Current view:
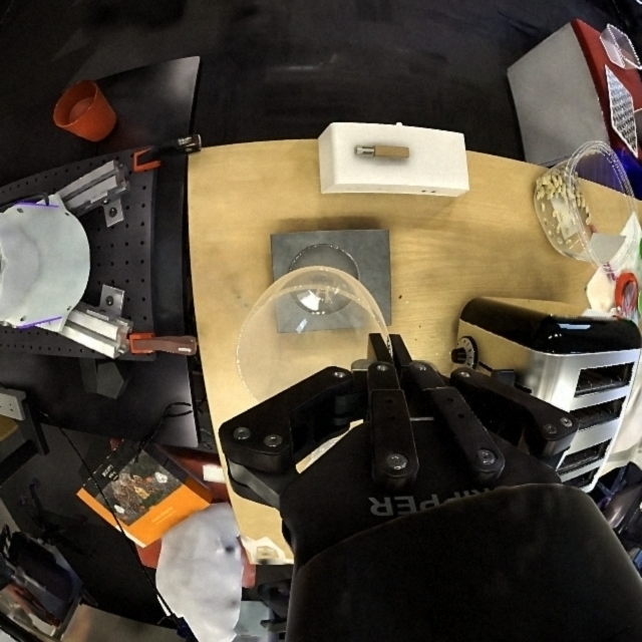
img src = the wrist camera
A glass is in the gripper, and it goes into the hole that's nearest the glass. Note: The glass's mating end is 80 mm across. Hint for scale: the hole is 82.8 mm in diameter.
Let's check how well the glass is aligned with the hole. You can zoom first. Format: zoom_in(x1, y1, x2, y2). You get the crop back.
zoom_in(260, 210, 460, 410)
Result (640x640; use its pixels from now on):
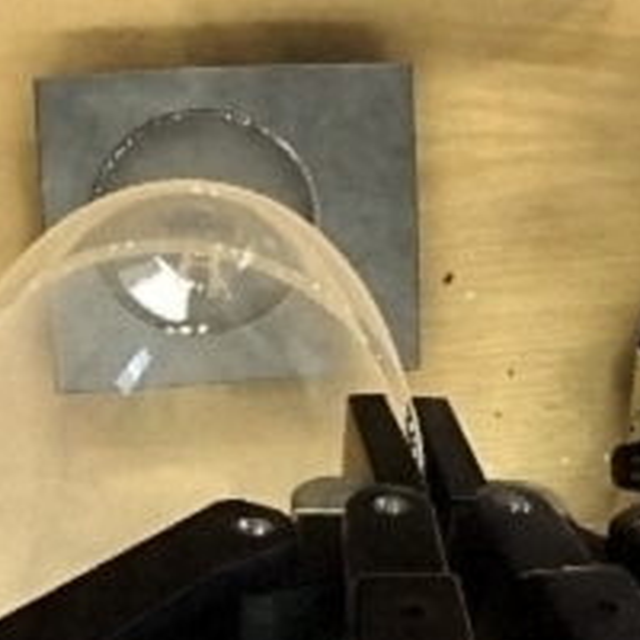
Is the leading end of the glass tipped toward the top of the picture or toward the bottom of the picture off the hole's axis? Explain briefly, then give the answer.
Leading end at (205, 224)
50 mm back along its center line: (200, 257)
If it were straight, that would be at (220, 236)
The difference has a component of 21.1 px toward the bottom of the picture
At about 3.31 px/mm, that's 21.1 / 3.31 = 6.4 mm
Its tail end leans asin(6.4 / 50) = 7° that way, so its leading end points toward the top of the picture
Answer: up
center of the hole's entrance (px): (202, 223)
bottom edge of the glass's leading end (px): (205, 333)
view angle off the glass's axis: 11°
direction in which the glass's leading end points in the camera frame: [0.04, -0.32, 0.95]
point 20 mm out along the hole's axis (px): (207, 227)
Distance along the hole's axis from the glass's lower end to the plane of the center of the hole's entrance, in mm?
Can't tell exactly when looking along the axis: about 0 to 20 mm. A side view would settle it.
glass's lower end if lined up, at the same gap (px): (205, 225)
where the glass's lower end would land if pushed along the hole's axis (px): (202, 222)
